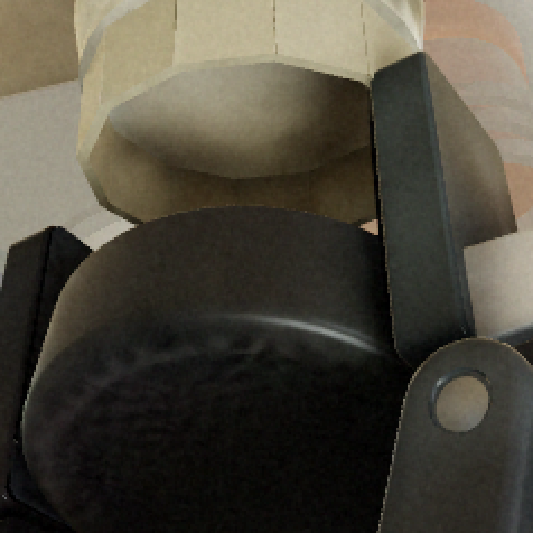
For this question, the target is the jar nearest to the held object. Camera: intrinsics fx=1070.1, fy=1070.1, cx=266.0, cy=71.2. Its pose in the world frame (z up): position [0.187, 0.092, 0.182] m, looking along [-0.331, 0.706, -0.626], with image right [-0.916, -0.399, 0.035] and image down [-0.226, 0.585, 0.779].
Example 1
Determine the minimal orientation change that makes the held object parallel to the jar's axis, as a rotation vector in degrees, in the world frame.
[-11, -12, 0]
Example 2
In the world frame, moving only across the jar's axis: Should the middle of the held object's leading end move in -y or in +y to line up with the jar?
-y
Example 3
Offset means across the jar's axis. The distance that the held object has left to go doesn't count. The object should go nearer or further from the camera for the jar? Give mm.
Nearer, 6.2 mm.
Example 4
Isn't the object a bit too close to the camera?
No
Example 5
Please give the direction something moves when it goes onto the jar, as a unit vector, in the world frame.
[0.00, 0.00, -1.00]
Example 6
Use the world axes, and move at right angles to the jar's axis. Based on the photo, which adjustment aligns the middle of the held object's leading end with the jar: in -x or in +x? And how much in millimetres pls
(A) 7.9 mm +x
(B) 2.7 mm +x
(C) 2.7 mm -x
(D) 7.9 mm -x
B
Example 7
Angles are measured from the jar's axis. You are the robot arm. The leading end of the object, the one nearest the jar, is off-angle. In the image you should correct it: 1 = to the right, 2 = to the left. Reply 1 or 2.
2
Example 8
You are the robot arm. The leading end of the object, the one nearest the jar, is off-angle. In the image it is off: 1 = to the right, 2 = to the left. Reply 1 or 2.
1
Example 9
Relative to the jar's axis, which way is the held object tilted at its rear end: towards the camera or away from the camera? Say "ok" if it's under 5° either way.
Towards
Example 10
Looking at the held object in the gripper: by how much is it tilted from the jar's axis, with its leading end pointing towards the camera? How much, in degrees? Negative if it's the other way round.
-15
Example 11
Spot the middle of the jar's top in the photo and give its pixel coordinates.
(254, 165)
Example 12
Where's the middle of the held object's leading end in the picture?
(262, 359)
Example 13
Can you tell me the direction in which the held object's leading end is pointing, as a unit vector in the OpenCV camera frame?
[0.07, -0.59, 0.80]
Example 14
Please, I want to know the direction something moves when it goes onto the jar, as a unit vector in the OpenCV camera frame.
[-0.03, -0.78, 0.63]
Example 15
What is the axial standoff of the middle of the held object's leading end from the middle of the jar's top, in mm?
22.5
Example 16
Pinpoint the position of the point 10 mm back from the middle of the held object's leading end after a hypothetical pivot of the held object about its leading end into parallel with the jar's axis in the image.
(265, 446)
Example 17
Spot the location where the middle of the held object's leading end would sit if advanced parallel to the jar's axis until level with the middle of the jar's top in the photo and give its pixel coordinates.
(256, 192)
